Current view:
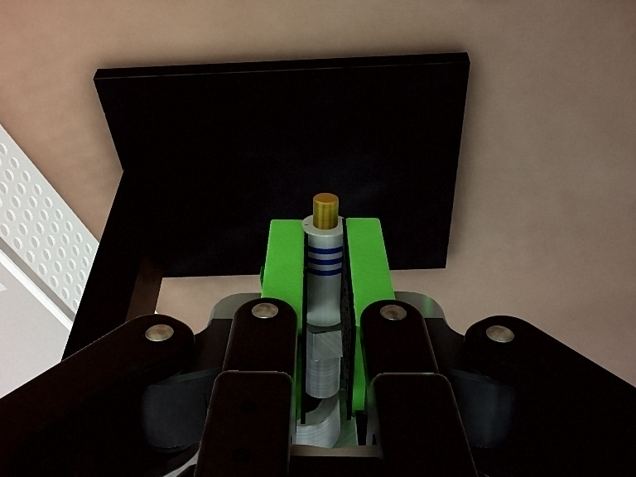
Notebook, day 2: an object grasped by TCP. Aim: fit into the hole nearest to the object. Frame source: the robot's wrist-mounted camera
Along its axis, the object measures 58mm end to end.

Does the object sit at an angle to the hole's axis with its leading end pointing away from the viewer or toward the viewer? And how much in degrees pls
14° toward

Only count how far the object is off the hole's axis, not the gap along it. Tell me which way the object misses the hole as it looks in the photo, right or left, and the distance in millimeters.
Right, 5 millimeters

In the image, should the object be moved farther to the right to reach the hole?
No

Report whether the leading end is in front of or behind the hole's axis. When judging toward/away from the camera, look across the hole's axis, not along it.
in front

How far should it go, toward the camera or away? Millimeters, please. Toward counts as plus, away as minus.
-1 mm
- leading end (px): (321,387)
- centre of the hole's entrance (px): (303,395)
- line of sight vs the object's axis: 49°
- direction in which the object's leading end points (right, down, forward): [-0.02, 0.88, 0.48]
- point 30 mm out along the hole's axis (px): (295,328)
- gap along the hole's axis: 4 mm
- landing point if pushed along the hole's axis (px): (322,396)
